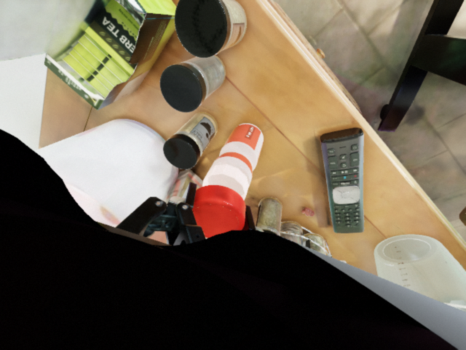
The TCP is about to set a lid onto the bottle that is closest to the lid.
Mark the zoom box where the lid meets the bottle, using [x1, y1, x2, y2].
[180, 160, 280, 260]
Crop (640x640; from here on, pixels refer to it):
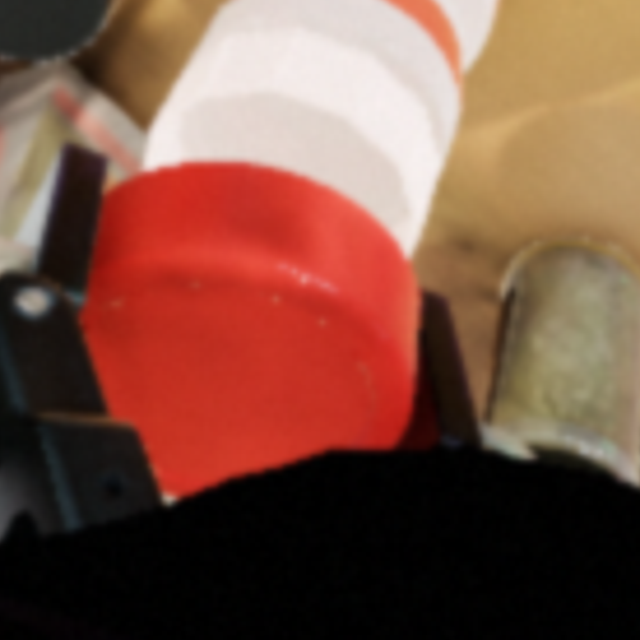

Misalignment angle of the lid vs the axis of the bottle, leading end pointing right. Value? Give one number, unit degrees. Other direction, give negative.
-9

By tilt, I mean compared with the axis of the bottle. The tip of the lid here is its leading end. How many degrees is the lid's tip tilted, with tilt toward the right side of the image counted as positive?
-9°

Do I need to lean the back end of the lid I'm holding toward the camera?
No.
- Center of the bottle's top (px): [279, 201]
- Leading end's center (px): [239, 296]
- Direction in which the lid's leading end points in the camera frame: [0.08, -0.60, 0.80]
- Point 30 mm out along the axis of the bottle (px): [223, 335]
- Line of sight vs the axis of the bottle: 45 degrees
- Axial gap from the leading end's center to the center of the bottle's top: 22.3 mm
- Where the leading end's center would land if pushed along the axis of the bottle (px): [279, 200]
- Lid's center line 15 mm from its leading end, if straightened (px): [207, 371]
